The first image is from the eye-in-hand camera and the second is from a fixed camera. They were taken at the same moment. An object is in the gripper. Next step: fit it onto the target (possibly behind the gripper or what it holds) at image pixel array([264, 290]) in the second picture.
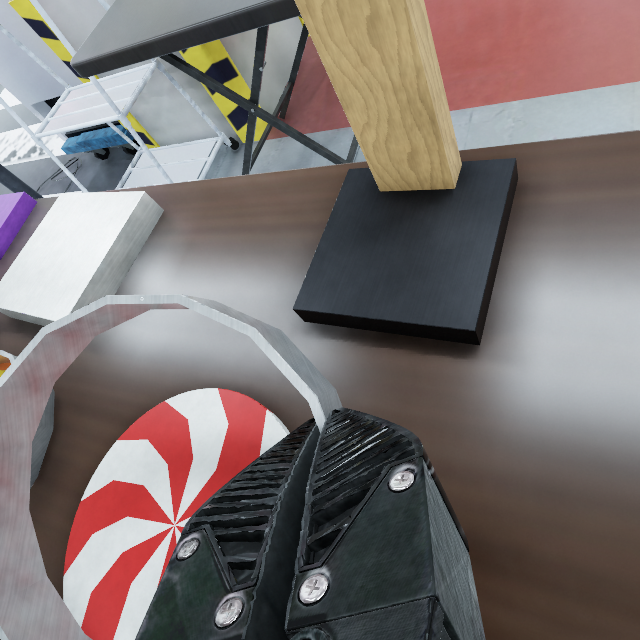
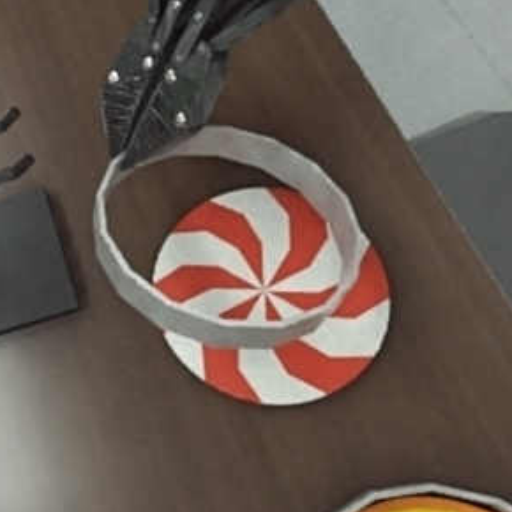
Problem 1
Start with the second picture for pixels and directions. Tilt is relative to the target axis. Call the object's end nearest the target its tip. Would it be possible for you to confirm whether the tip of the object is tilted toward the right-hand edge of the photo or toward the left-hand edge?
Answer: It is tilted toward the left-hand edge.

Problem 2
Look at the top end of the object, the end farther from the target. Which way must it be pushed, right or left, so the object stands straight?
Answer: Left

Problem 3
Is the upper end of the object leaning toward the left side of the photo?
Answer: No

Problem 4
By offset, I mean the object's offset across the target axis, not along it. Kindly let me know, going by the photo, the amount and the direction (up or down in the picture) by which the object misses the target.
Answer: Up, 24 mm

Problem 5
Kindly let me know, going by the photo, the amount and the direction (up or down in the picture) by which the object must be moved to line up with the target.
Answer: Down, 24 mm

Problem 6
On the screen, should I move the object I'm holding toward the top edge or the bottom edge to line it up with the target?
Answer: bottom

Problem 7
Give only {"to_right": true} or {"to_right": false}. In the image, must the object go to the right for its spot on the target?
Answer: {"to_right": true}

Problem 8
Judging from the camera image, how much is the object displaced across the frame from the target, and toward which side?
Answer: 22 mm toward the left

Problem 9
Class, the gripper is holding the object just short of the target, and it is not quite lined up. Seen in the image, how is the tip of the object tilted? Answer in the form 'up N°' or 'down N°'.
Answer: down 20°
